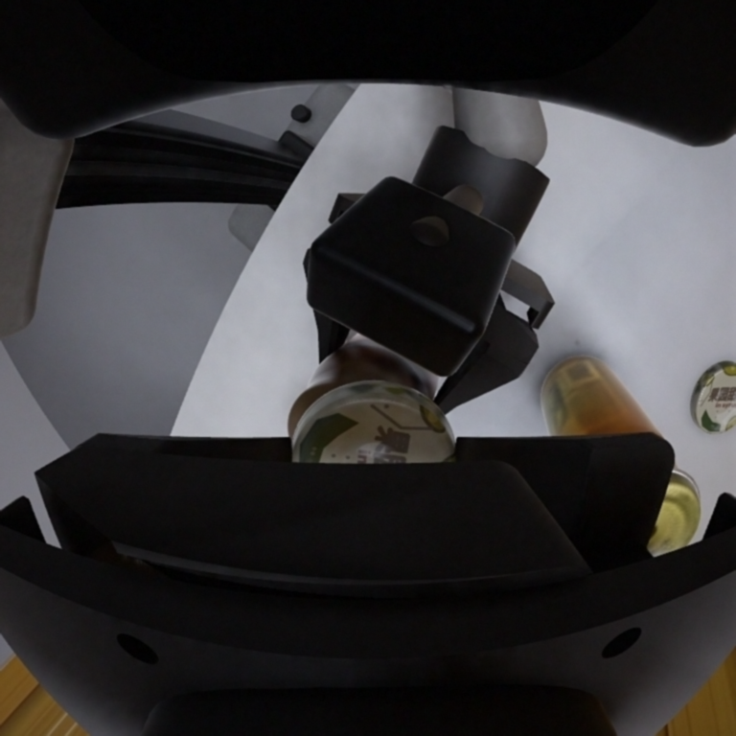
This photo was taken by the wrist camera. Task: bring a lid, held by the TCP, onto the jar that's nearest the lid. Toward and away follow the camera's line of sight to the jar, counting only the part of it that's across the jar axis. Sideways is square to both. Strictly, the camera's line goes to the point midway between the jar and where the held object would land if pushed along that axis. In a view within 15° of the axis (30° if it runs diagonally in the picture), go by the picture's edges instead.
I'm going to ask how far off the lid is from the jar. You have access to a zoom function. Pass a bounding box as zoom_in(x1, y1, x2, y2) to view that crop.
zoom_in(210, 230, 570, 590)
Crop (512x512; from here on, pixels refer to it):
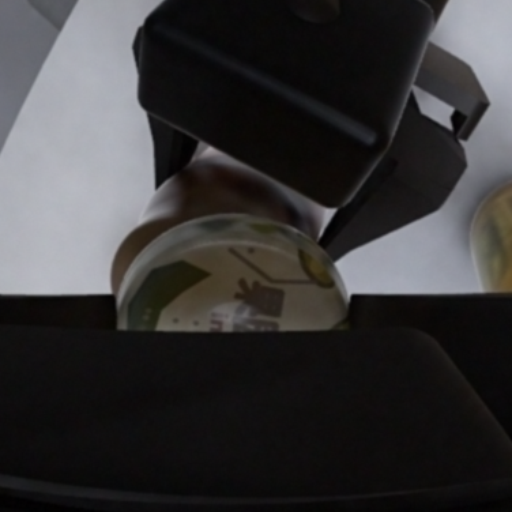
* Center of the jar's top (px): (183, 305)
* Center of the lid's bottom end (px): (233, 322)
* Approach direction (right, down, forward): [0.29, -0.34, 0.89]
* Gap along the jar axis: 18.4 mm
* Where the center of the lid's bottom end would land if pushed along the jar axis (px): (251, 287)
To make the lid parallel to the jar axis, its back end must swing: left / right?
Left
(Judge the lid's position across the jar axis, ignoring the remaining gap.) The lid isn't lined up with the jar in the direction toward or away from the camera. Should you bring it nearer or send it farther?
Farther
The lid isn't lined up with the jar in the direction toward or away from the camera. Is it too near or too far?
Too near
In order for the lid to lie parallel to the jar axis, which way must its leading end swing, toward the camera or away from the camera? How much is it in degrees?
11.6° toward
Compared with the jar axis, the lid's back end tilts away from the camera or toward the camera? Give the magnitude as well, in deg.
11.6° toward
